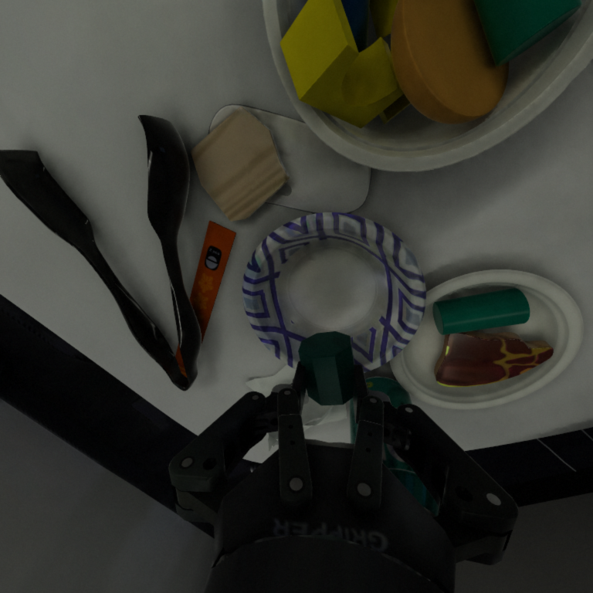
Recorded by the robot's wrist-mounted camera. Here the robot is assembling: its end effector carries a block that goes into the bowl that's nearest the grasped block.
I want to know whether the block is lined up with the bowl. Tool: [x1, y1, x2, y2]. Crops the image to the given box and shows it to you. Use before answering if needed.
[180, 70, 540, 430]
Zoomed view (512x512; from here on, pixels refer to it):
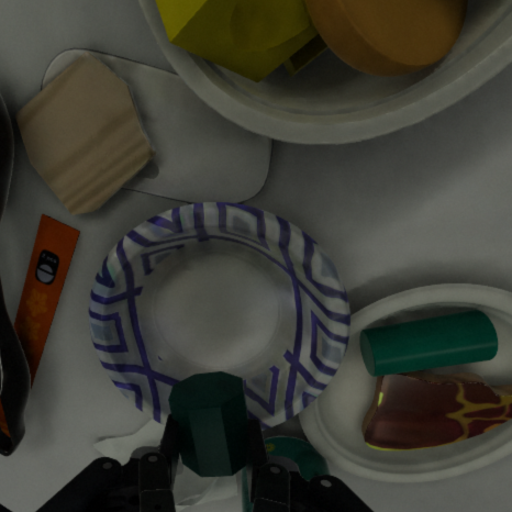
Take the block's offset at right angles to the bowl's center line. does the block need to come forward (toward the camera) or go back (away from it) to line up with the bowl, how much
forward, 33.2 mm
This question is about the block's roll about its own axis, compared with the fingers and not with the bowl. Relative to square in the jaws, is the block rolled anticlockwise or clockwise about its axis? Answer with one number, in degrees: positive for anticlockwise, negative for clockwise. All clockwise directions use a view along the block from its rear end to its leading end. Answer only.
11
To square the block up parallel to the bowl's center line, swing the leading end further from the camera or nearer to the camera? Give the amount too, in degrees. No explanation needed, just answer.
nearer, 8°
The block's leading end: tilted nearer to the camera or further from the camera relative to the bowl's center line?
further
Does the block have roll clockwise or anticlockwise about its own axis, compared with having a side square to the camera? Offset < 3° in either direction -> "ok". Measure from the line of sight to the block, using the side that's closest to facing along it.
anticlockwise
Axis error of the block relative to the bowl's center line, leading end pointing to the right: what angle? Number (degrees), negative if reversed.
1
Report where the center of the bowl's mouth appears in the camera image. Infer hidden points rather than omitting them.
(210, 340)
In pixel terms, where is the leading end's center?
(213, 403)
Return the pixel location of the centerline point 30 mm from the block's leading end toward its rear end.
(211, 433)
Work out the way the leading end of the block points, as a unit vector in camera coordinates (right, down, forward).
[0.16, -0.31, 0.94]
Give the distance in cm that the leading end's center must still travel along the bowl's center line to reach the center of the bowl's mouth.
1.46 cm
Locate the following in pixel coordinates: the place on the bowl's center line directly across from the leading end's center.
(209, 353)
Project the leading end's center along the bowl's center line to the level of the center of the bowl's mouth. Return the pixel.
(214, 388)
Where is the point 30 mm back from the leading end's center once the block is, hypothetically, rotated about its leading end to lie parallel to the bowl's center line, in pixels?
(211, 440)
